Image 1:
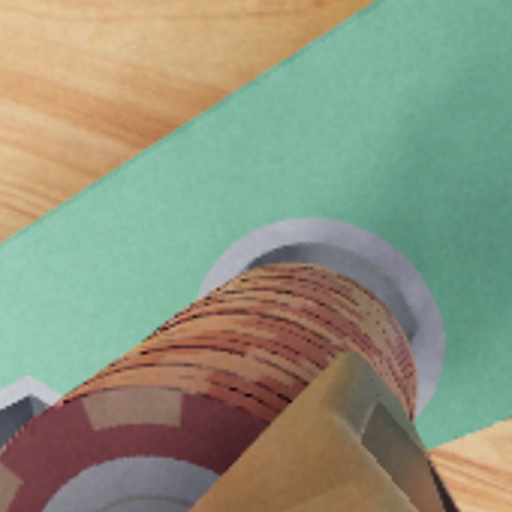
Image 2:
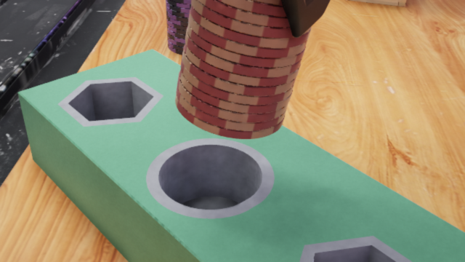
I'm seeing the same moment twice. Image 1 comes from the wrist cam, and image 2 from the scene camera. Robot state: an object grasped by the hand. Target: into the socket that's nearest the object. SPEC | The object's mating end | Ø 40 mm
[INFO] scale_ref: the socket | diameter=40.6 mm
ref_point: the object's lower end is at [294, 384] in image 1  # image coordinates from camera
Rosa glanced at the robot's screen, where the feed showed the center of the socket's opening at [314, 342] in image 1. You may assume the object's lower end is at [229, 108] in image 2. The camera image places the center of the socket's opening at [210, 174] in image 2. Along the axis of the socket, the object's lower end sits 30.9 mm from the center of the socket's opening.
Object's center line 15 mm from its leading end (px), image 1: [275, 414]
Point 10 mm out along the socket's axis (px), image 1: [305, 364]
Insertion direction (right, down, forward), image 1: [0.25, -0.43, 0.87]
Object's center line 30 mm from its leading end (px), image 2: [247, 30]
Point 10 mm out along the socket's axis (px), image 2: [210, 153]
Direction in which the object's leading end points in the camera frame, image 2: [-0.20, 0.83, 0.53]
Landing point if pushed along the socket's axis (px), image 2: [227, 175]
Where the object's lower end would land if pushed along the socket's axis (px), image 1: [324, 312]
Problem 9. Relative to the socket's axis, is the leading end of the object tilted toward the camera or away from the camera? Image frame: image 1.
Away
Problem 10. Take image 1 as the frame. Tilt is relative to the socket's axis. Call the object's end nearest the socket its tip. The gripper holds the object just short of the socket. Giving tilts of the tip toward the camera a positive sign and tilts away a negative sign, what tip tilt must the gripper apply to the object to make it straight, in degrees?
+10°
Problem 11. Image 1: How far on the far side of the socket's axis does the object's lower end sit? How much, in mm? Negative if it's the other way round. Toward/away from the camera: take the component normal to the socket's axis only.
-6.8
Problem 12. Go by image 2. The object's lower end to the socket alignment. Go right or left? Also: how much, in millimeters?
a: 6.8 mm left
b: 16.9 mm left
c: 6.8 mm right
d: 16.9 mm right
a
